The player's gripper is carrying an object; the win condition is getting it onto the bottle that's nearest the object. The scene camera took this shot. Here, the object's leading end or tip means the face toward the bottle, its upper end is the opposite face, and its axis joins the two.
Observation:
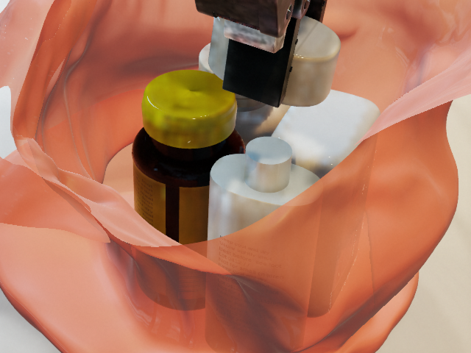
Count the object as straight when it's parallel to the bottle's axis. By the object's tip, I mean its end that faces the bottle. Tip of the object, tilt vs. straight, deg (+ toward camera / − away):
-5°
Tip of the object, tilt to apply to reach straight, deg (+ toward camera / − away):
5°
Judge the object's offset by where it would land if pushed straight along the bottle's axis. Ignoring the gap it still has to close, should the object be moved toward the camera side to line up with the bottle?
No
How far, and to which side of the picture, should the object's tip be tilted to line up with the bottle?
5° to the right
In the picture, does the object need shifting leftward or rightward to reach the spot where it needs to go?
It needs shifting rightward.
